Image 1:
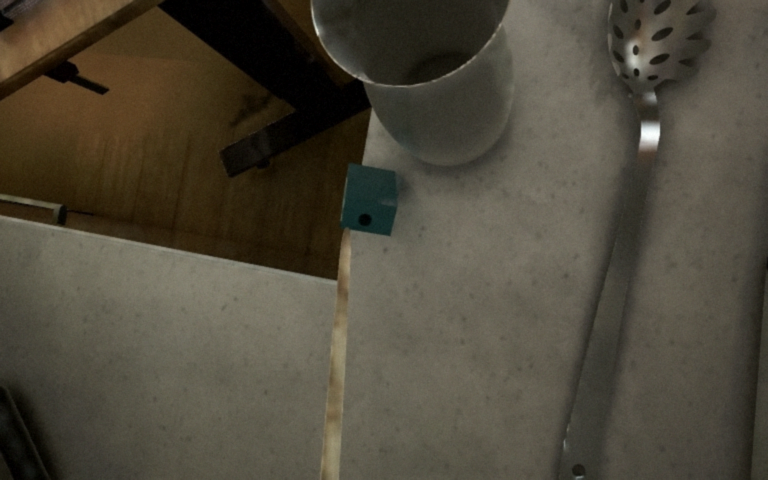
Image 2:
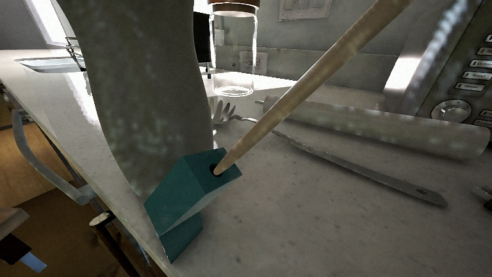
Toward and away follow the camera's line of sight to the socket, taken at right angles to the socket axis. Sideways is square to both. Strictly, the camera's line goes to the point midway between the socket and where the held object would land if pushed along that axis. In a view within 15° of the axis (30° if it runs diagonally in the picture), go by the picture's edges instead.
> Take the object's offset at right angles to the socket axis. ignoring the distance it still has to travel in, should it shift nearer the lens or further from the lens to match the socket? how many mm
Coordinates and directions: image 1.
nearer the lens, 2.2 mm

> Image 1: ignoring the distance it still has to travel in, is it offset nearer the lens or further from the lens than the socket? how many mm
further from the lens, 2.2 mm

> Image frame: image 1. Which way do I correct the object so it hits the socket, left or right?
right

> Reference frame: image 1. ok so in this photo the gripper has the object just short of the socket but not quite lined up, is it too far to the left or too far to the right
too far to the left
